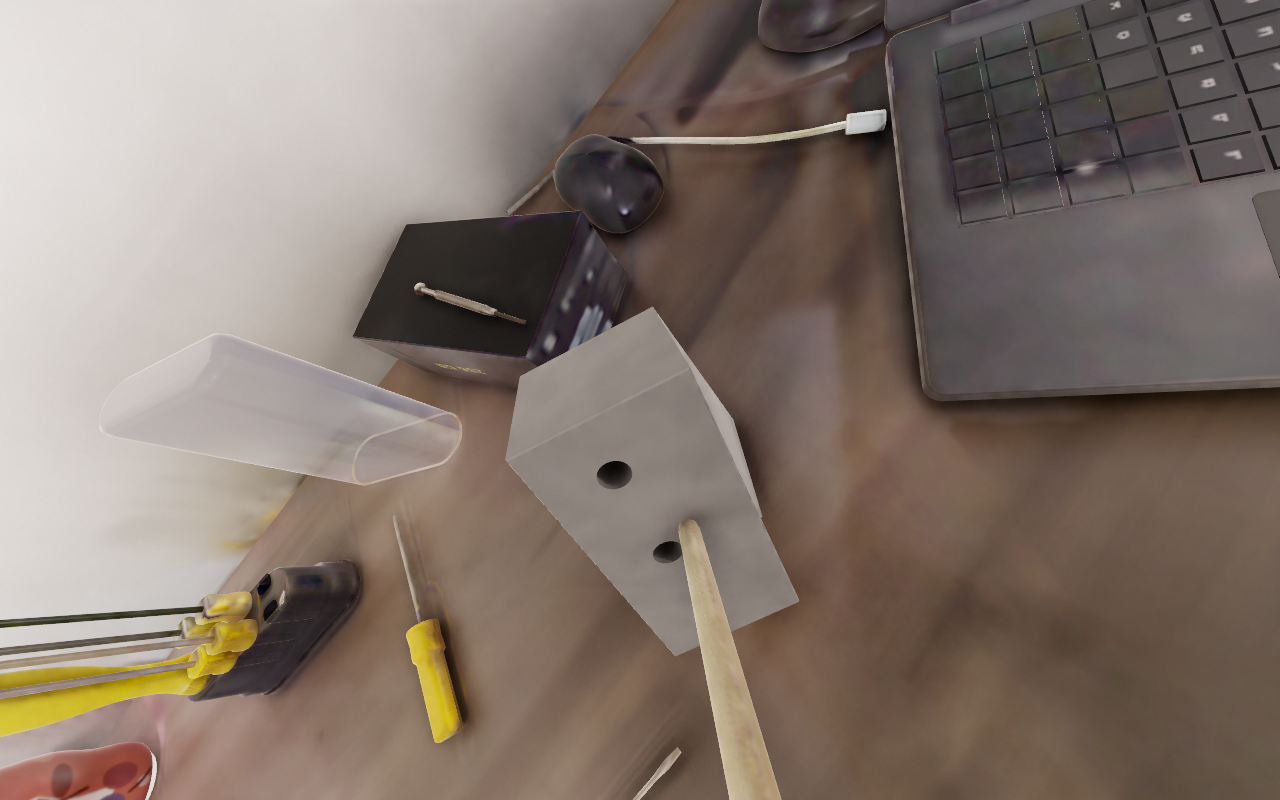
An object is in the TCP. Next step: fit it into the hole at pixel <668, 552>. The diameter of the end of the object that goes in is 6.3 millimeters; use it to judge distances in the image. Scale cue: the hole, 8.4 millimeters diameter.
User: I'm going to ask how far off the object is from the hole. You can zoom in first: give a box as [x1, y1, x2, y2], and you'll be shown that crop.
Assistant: [610, 460, 790, 640]
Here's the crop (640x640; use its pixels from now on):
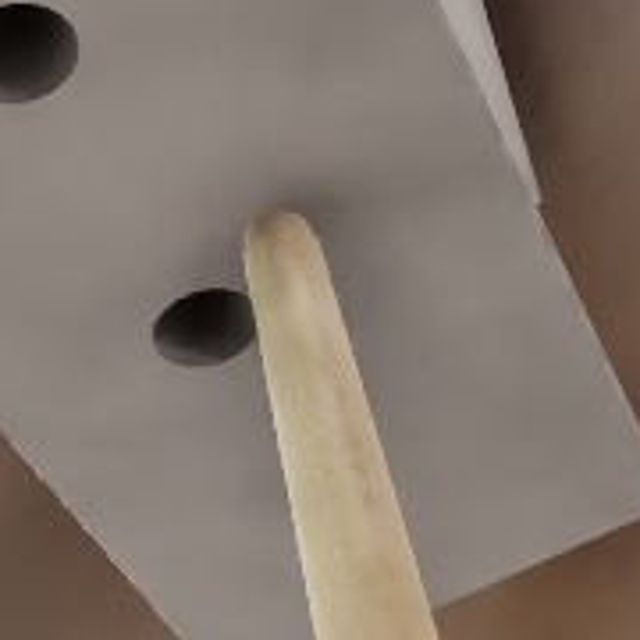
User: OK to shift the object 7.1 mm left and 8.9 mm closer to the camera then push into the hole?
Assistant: No. That move goes the wrong way. Swing the object's back end 4 degrees right, pivoting on its leading end. Move the object 7.1 mm left and 8.9 mm farther from the camera. Then guide it straight in.
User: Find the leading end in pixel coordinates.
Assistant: (275, 226)
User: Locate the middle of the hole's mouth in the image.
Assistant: (206, 328)
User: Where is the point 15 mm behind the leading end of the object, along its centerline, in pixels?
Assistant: (318, 401)
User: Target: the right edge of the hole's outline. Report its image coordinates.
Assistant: (260, 312)
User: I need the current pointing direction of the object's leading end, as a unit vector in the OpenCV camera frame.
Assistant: [-0.09, -0.50, 0.86]
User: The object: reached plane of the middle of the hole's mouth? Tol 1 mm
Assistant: yes
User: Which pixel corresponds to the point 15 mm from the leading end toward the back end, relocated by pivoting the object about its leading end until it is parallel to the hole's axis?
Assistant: (335, 398)
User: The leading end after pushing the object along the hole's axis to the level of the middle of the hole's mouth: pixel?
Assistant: (273, 221)
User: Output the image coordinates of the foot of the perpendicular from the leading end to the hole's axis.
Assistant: (208, 334)
